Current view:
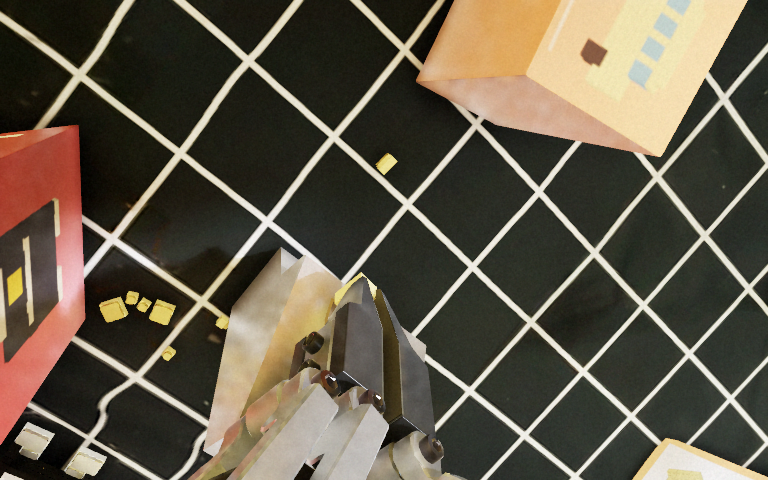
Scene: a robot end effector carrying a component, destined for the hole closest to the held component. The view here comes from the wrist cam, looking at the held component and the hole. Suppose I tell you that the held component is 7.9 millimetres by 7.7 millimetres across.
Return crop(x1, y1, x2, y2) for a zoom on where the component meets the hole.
crop(300, 260, 400, 360)
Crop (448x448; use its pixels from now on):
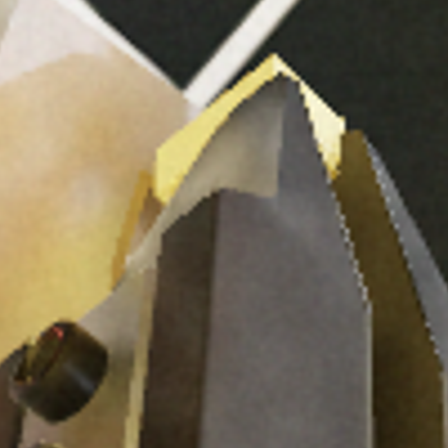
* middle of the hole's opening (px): [185, 271]
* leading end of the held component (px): [192, 210]
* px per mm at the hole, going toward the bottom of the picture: 13.6
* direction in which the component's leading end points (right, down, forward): [-0.75, 0.61, 0.24]
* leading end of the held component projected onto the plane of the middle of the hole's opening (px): [155, 237]

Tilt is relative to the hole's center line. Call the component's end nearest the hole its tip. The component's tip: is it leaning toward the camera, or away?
toward

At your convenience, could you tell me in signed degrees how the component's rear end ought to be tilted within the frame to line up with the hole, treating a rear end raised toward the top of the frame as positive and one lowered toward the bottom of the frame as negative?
-2.5°

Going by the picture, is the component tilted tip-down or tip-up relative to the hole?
tip-down

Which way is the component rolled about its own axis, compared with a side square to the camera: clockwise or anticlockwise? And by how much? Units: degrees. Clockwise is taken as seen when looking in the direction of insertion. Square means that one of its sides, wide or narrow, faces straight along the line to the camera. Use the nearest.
24.8 deg anticlockwise

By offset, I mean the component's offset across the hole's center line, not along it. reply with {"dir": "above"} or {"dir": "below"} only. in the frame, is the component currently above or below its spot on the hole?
{"dir": "above"}
